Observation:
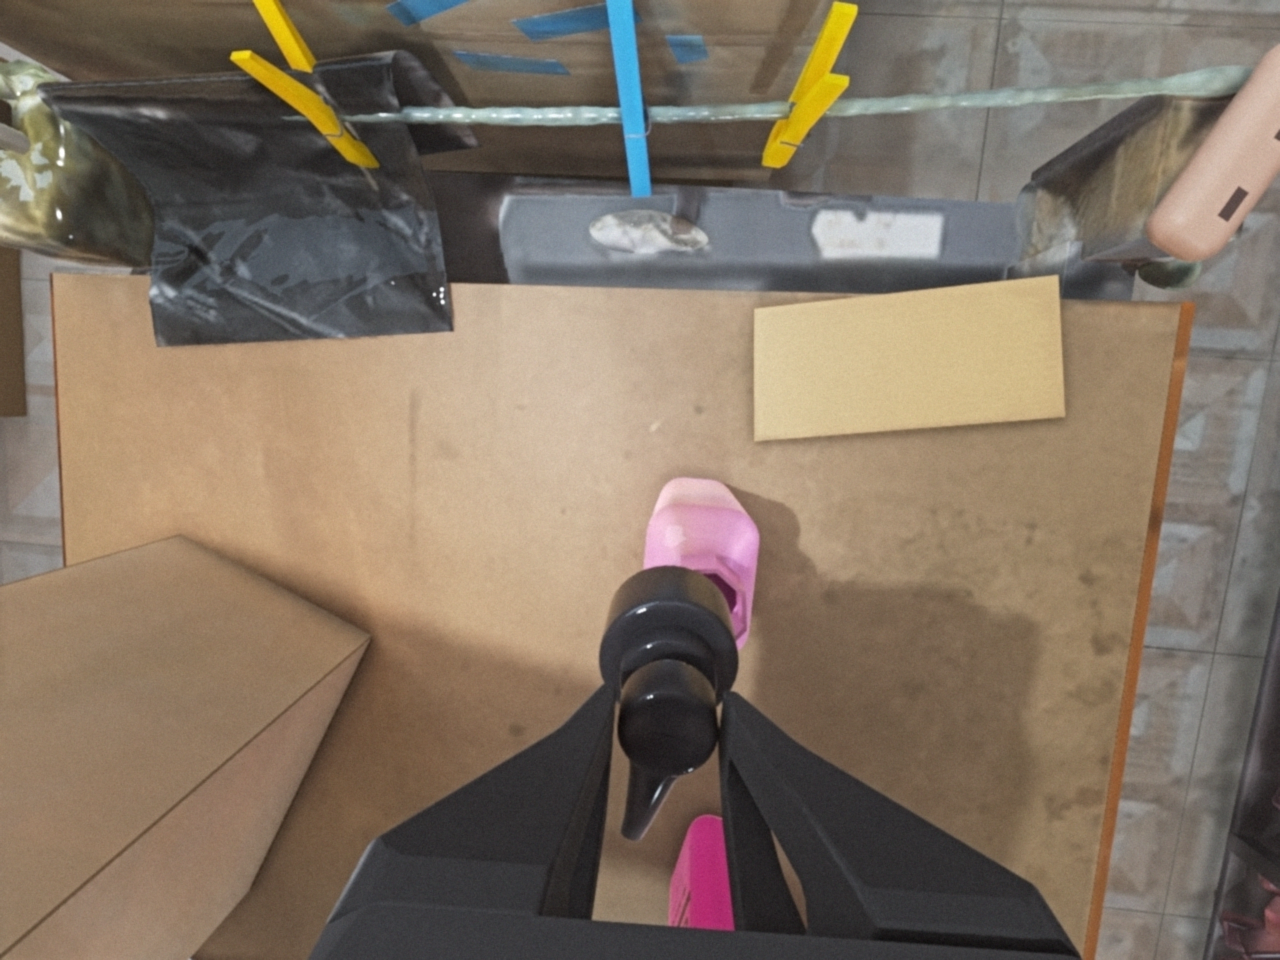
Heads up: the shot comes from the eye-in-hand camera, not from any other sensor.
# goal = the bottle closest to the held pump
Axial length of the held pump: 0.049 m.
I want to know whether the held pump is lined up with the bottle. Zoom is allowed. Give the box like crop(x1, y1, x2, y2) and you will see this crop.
crop(550, 480, 820, 750)
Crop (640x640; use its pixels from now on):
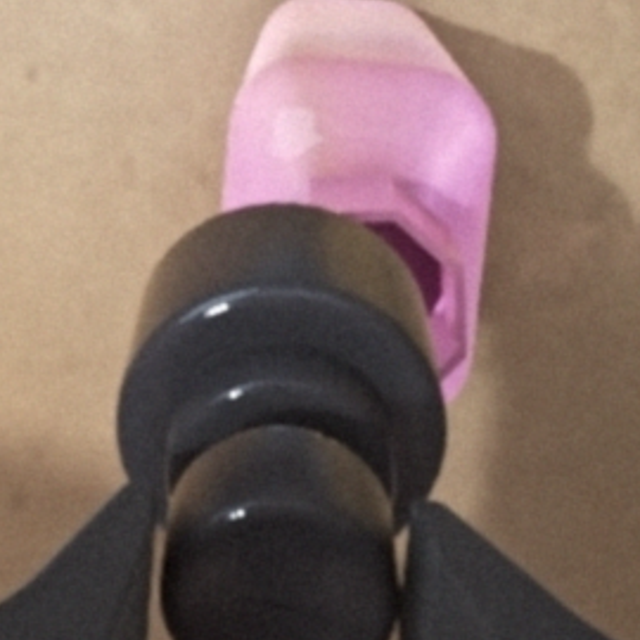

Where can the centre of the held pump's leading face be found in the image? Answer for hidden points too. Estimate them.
(281, 339)

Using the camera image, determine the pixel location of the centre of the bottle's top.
(358, 316)

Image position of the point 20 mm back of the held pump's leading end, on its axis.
(280, 428)

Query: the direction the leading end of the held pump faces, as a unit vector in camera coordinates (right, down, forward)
[0.05, -0.24, 0.97]

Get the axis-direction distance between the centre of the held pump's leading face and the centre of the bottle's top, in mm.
14

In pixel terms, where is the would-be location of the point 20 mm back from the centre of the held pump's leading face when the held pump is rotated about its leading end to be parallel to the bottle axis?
(278, 405)

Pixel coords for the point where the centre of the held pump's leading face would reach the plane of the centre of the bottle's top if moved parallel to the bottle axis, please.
(283, 301)

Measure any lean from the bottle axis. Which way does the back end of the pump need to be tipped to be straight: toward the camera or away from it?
The back end needs to be tipped toward the camera.

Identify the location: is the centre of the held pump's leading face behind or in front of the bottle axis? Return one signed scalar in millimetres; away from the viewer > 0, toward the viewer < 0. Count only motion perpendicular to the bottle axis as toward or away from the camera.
-2

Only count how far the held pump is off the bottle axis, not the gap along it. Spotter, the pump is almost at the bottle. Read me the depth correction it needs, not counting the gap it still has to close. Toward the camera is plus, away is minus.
-2 mm
